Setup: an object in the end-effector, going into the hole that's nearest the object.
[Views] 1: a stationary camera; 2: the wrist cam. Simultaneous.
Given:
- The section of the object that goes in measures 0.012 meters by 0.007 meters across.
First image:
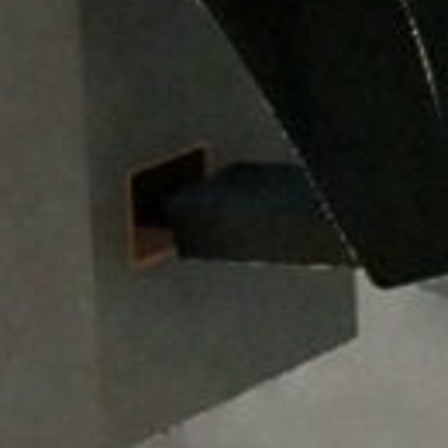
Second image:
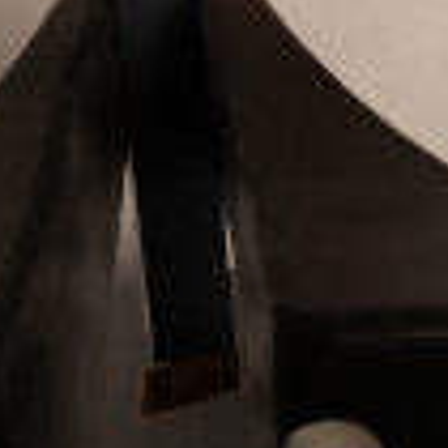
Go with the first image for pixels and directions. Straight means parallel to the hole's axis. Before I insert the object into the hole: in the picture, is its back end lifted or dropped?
Lifted

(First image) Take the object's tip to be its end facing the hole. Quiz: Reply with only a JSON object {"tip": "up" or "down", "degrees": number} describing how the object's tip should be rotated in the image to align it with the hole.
{"tip": "up", "degrees": 2}

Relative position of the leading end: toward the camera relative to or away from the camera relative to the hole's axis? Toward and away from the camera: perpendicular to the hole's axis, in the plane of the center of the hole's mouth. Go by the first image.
Toward

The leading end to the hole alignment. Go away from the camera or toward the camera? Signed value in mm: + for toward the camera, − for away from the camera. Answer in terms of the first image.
-2

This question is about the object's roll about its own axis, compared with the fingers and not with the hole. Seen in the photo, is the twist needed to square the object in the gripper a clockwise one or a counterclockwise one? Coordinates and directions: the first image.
It's a clockwise twist.

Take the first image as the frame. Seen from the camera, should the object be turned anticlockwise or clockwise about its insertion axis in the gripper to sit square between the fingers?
Clockwise

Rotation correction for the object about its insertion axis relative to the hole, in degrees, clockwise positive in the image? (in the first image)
+11

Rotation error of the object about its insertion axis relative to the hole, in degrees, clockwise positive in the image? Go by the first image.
-11

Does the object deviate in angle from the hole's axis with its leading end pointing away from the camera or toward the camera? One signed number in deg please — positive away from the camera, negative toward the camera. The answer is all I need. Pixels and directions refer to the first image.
16

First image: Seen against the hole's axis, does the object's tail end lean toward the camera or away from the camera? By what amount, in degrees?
Toward, 16°

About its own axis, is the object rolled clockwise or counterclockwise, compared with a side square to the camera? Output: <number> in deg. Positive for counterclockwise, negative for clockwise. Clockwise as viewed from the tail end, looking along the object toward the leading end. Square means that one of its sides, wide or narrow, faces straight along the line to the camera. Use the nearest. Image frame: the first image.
26

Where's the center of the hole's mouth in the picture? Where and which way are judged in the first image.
(170, 204)

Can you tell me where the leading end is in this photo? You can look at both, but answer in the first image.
(206, 210)

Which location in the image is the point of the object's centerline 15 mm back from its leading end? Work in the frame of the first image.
(298, 214)

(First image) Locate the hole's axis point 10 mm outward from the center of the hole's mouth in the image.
(246, 211)

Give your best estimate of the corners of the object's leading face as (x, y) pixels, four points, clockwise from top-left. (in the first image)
(159, 203), (235, 160), (252, 217), (177, 260)

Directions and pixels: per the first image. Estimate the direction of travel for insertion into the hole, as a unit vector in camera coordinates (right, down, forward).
[-0.92, -0.07, 0.39]

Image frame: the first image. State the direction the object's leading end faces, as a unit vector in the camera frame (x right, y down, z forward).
[-0.78, -0.01, 0.63]

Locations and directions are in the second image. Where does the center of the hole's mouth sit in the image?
(190, 379)

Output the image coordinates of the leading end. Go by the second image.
(190, 341)

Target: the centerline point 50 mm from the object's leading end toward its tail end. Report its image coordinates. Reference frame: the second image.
(159, 28)

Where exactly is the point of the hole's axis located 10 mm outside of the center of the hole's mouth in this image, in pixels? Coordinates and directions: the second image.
(168, 321)

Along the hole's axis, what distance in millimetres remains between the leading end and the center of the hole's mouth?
6 mm

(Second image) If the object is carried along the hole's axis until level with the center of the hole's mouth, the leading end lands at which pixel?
(204, 377)

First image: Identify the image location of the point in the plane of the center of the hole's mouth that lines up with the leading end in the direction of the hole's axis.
(159, 205)

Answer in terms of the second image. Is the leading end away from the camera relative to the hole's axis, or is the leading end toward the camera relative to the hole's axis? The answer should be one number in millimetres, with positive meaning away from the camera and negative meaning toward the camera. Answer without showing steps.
-1

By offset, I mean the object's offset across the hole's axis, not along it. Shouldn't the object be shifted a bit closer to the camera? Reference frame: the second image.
No
